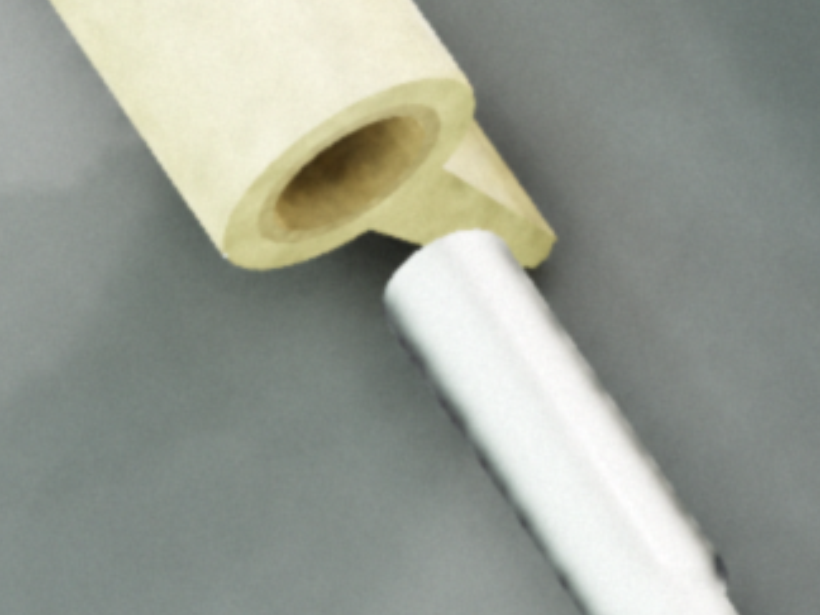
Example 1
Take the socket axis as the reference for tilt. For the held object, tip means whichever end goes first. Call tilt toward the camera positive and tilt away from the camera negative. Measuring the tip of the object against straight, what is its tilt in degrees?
-13.0°
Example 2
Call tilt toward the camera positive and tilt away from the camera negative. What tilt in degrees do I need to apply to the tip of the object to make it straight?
+13.0°
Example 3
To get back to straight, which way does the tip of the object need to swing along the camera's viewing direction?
Toward the camera
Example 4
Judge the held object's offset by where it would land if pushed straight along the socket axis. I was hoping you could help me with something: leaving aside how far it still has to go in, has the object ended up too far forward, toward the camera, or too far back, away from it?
back
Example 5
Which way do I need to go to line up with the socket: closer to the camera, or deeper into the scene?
Closer to the camera.
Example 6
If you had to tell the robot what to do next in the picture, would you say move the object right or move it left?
I'd say move it left.
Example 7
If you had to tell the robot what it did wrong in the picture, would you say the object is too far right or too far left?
I'd say it's too far right.
